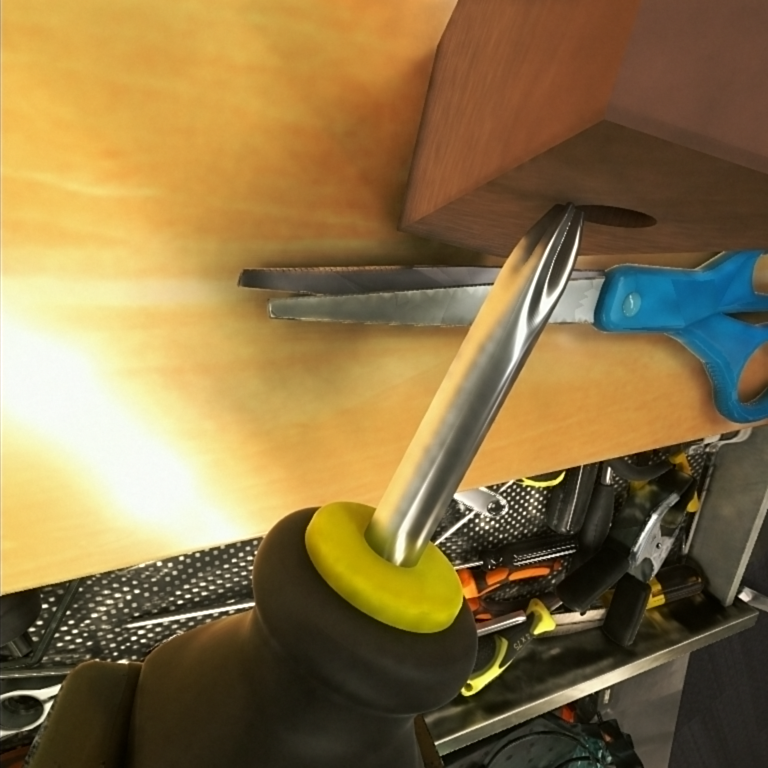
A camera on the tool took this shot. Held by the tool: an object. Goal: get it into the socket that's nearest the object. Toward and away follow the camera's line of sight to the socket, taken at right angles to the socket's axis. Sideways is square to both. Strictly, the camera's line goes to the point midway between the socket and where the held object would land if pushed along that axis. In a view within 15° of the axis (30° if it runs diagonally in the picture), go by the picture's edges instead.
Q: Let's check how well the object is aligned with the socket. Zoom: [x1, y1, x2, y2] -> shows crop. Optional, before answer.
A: [328, 110, 768, 550]
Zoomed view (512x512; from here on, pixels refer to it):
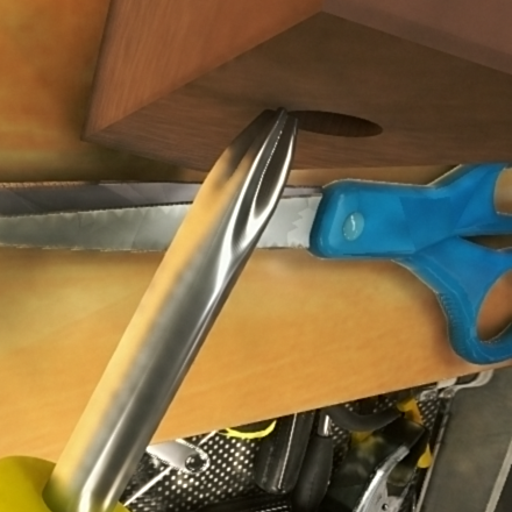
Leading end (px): (281, 115)
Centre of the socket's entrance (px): (328, 124)
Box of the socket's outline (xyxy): [278, 110, 383, 137]
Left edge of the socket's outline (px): (277, 116)
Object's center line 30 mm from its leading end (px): (106, 440)
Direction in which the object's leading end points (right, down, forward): [0.45, -0.89, -0.10]
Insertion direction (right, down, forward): [0.22, -0.94, -0.26]
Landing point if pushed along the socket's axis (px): (283, 108)
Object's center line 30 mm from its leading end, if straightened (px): (174, 445)
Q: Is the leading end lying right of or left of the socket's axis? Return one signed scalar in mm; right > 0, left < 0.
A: -4
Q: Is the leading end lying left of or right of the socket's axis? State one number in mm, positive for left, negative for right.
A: 4
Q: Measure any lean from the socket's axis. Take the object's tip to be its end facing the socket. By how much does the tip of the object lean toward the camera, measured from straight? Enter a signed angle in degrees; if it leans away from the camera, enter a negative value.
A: -13°
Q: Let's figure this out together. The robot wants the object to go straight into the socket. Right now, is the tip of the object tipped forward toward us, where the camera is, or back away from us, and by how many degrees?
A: Back away from us, 13 degrees.
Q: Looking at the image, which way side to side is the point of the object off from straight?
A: Right
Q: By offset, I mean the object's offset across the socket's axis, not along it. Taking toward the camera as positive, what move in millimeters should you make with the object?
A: -3 mm
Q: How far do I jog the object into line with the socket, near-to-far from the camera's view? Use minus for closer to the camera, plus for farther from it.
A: +3 mm
